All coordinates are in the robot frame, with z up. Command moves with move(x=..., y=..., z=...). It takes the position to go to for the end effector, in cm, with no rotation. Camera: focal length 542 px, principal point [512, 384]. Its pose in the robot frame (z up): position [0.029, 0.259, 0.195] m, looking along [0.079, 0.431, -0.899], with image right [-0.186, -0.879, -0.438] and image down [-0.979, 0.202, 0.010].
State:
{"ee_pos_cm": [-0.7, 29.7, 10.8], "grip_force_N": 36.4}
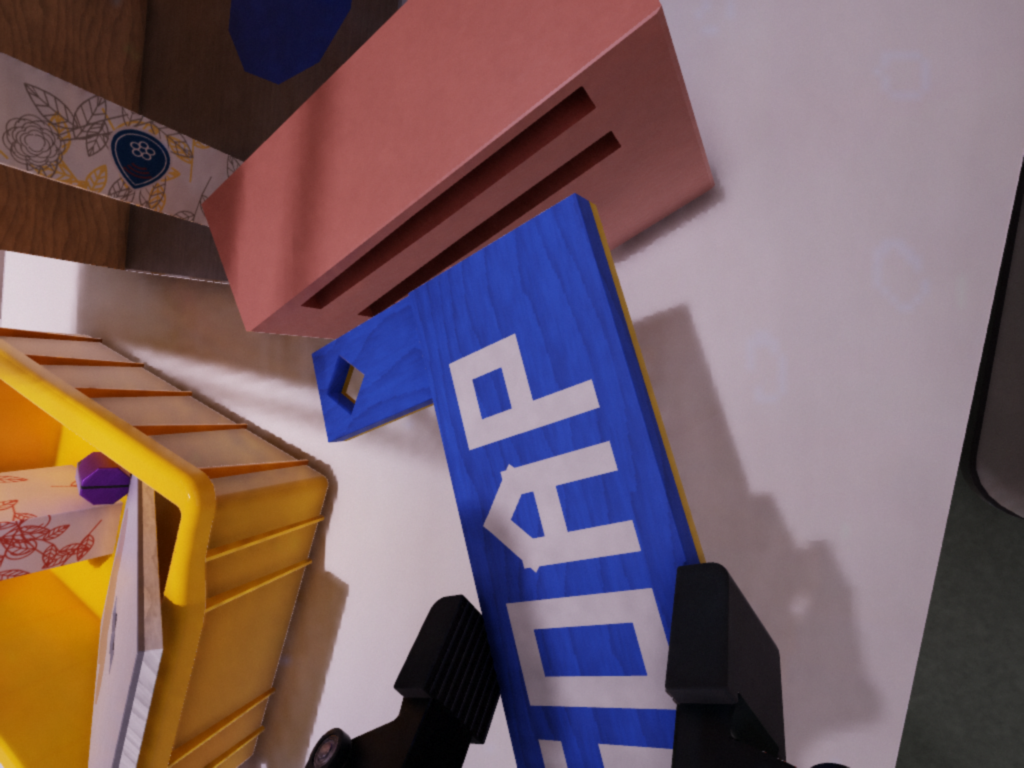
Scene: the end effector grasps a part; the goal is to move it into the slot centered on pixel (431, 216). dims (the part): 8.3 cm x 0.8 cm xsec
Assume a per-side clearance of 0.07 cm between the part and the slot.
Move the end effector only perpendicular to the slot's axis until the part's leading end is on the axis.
move(x=-0.5, y=29.1, z=10.4)
